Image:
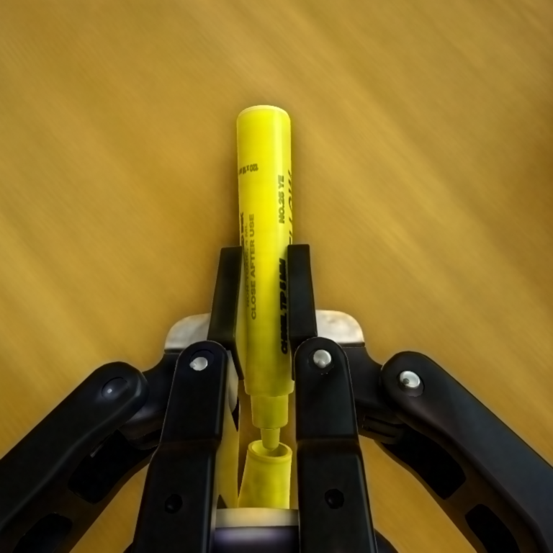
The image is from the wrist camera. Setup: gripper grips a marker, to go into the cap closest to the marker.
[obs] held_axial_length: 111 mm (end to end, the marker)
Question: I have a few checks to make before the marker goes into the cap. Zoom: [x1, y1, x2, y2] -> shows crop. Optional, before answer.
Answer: [200, 330, 390, 520]
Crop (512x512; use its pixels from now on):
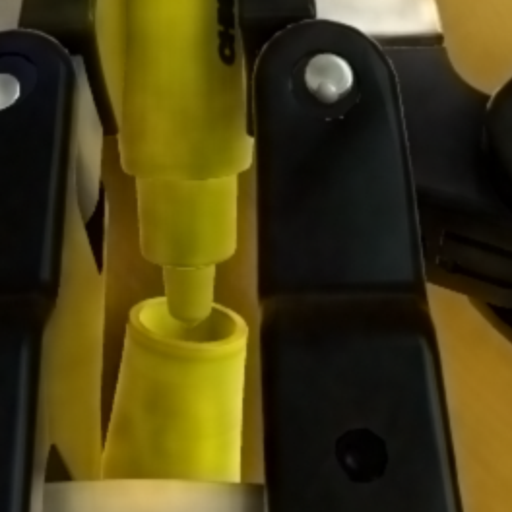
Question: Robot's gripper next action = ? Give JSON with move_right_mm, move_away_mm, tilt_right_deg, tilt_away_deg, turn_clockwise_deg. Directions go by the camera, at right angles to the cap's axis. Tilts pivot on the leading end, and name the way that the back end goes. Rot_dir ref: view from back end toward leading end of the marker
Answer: {"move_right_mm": -0.3, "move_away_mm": 8.5, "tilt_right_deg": 8, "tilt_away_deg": -1, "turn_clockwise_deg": 0}
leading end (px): (190, 329)
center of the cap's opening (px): (188, 320)
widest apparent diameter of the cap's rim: 98 px
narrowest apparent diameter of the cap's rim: 40 px
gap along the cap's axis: 2.5 mm
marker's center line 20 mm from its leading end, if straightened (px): (210, 160)
